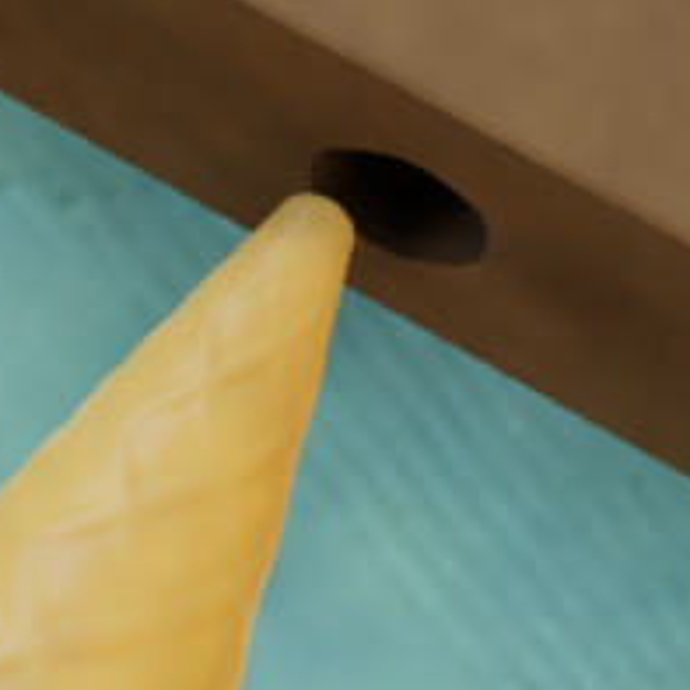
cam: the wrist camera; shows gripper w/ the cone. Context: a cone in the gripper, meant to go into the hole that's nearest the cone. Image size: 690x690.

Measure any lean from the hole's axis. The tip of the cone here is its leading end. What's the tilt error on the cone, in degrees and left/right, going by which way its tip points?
2.2° right

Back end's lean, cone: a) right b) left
b

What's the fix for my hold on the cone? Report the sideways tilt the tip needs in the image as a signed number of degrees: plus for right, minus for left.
-2.2°

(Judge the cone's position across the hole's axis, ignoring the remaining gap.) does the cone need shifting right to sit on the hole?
yes

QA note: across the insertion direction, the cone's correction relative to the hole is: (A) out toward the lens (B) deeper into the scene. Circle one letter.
B

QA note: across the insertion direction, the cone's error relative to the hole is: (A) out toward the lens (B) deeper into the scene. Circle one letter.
A

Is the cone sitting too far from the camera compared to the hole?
No

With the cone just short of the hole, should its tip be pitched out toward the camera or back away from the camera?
Back away from the camera

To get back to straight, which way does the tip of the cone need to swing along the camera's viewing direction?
Away from the camera

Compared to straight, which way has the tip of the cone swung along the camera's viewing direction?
Toward the camera
